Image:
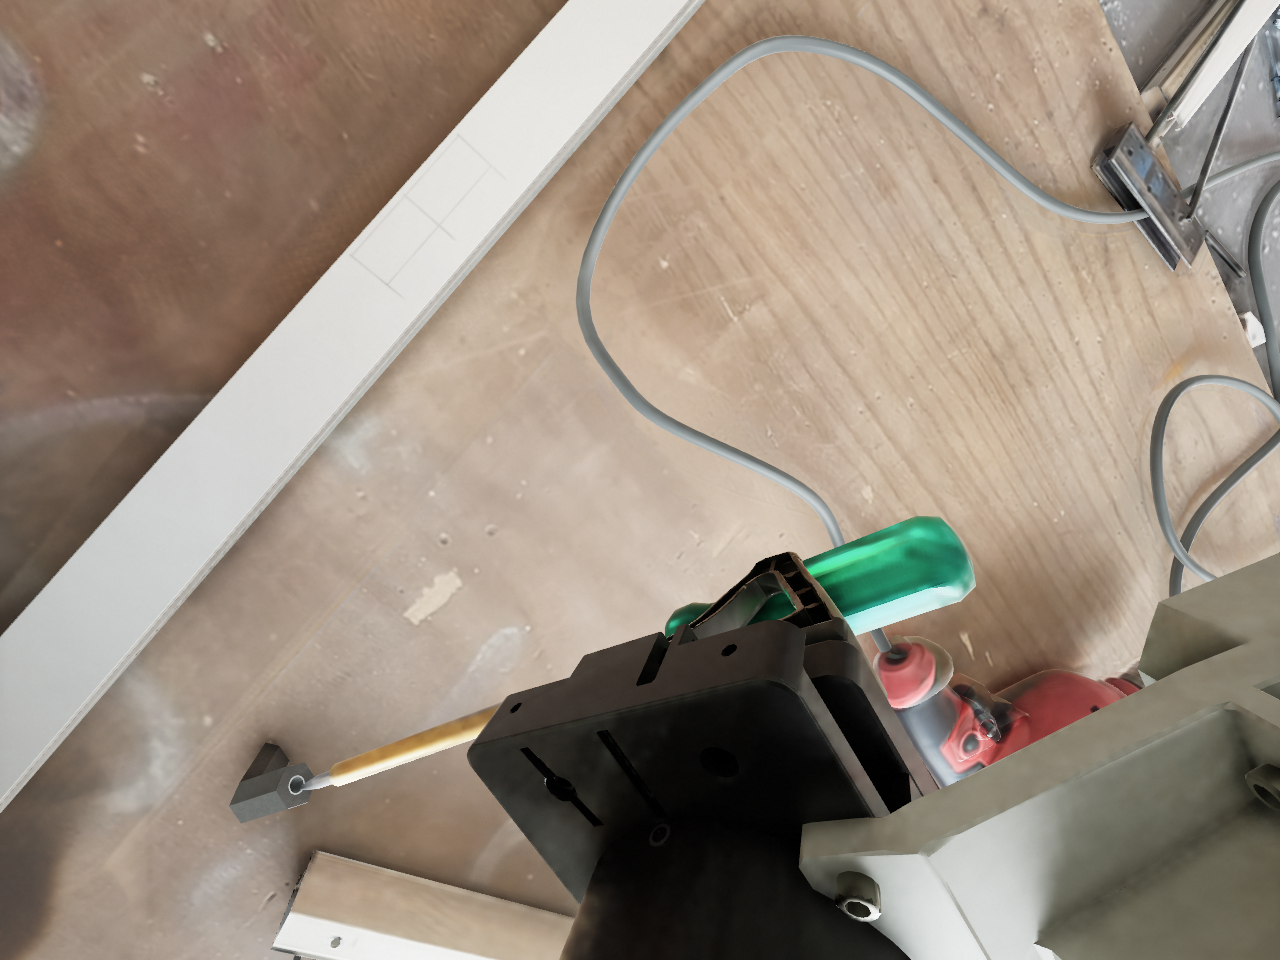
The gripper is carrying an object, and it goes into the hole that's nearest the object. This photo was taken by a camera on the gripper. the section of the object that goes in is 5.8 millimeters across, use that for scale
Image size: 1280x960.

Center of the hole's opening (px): (296, 784)
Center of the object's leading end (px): (301, 787)
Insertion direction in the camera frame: [-0.88, 0.38, 0.28]
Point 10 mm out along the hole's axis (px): (312, 779)
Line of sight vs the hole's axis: 38°
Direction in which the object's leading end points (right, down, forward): [-0.84, 0.42, 0.34]
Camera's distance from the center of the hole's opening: 33.6 cm
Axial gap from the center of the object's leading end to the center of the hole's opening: 2 mm
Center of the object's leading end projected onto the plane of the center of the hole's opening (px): (298, 788)
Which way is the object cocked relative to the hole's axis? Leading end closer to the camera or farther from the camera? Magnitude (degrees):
Farther, 5°
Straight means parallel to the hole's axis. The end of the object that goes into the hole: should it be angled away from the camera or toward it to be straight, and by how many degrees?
Toward the camera, 5°
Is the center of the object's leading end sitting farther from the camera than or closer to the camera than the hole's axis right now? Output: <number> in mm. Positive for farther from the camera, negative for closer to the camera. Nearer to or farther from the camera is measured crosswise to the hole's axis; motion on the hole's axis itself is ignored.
+1
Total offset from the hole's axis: 2 mm
